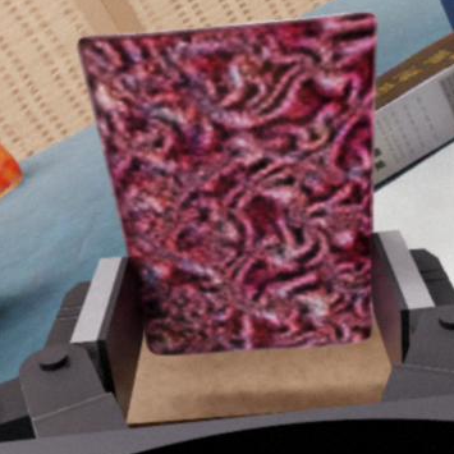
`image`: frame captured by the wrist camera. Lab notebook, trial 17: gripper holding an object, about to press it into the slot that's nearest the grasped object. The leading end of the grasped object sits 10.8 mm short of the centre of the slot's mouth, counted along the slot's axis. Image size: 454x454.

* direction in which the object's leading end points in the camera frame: [0.06, 0.82, 0.58]

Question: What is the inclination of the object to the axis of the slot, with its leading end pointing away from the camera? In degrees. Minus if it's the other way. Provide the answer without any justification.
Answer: 1.0

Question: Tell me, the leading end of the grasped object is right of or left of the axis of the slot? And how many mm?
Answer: right, 5.1 mm
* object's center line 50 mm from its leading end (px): (244, 188)
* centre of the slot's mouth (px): (248, 425)
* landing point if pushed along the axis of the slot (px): (263, 377)

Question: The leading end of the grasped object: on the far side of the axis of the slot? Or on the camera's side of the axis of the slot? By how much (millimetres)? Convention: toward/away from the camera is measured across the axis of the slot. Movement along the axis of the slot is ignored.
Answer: far side, 14.3 mm

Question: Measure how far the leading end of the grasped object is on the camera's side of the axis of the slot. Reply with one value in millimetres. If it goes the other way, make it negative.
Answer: -14.3
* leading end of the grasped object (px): (261, 348)
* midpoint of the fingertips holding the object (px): (255, 285)
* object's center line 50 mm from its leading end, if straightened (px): (246, 185)
